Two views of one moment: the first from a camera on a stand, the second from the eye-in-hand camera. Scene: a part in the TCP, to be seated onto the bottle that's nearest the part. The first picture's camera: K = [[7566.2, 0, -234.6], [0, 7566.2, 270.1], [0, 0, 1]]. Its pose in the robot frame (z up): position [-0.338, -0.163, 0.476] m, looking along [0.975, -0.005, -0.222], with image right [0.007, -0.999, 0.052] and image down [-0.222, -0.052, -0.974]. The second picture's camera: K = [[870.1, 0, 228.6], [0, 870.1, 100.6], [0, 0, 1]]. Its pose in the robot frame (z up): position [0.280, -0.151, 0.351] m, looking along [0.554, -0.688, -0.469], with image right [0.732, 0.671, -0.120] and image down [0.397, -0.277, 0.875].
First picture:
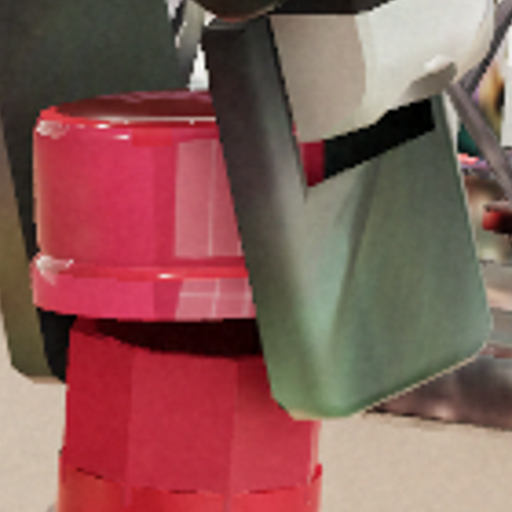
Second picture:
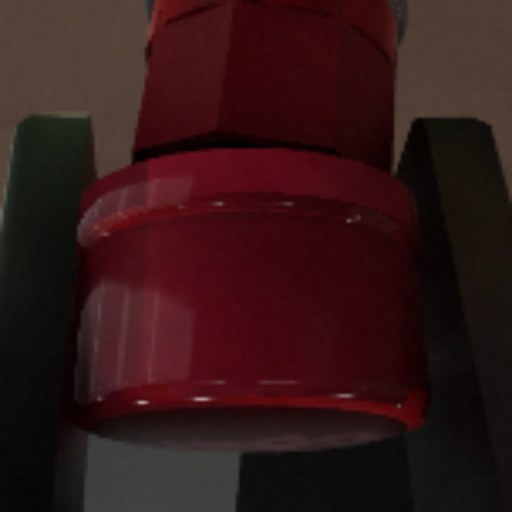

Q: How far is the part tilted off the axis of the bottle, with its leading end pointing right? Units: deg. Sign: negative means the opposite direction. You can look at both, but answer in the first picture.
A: 5
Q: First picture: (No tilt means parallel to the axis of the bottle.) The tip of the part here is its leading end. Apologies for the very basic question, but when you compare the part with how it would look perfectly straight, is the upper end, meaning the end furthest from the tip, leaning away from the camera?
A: Yes
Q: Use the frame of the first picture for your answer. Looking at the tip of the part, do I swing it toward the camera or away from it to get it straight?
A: Away
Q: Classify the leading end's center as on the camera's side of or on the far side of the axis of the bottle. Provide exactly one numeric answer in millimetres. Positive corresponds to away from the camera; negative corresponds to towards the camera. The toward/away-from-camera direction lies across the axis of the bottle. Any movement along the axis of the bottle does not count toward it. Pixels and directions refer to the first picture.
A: -1
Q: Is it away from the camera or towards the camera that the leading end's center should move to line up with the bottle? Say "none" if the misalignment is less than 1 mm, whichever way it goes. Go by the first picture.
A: Away
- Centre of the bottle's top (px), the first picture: (199, 328)
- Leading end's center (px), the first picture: (194, 296)
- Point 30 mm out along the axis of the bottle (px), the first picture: (221, 3)
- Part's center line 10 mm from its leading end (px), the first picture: (192, 186)
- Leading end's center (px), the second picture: (245, 219)
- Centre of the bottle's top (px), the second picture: (255, 191)
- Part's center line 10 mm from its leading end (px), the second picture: (246, 335)
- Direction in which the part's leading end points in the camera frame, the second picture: [0.00, -0.88, 0.47]
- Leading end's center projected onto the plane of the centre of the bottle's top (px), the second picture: (249, 184)
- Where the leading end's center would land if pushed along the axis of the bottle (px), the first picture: (192, 332)
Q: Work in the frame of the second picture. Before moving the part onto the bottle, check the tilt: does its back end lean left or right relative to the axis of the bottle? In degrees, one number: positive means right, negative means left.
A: 7
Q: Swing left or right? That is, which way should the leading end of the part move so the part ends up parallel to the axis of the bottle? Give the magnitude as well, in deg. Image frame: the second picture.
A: 7° right
